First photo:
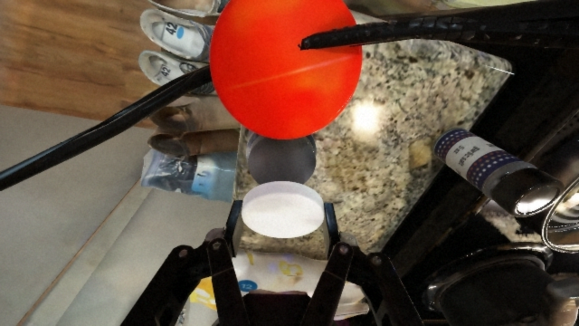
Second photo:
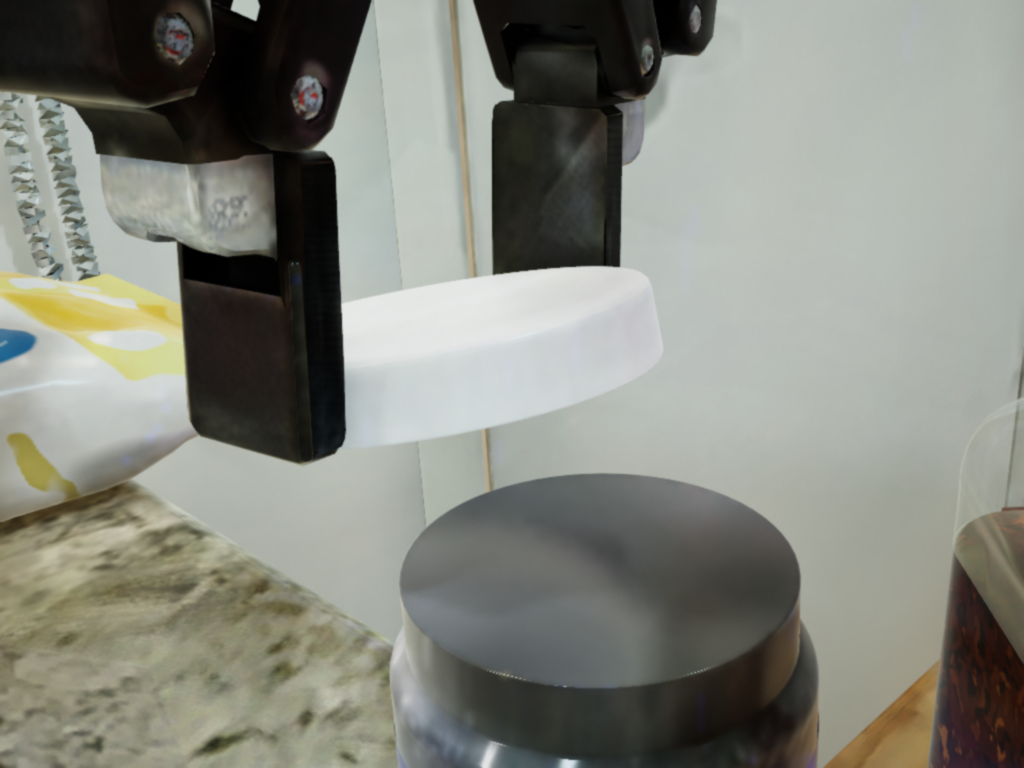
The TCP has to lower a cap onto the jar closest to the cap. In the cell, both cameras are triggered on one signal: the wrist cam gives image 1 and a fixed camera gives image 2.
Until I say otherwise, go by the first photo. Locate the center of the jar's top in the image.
(282,164)
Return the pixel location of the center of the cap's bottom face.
(283,206)
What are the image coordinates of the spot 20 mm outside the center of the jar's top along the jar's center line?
(284,179)
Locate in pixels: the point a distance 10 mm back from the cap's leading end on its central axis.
(282,217)
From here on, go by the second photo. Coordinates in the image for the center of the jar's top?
(596,562)
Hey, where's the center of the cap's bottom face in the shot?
(446,384)
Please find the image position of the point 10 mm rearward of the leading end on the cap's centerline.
(433,319)
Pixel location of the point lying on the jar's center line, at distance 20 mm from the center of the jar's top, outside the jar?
(592,439)
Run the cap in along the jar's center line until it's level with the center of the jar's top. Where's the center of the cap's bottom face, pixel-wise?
(457,519)
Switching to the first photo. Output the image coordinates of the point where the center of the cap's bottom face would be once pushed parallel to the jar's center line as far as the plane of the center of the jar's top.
(281,188)
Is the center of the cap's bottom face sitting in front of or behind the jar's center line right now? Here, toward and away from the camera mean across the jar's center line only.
behind
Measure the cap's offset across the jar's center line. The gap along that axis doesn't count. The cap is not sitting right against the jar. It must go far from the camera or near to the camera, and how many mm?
Near to the camera, by 26 mm.
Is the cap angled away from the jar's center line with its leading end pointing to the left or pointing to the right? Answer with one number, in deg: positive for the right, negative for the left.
6
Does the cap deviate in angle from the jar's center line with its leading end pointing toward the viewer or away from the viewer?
toward
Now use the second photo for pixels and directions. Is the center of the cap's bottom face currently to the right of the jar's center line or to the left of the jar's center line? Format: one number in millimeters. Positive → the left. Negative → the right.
21
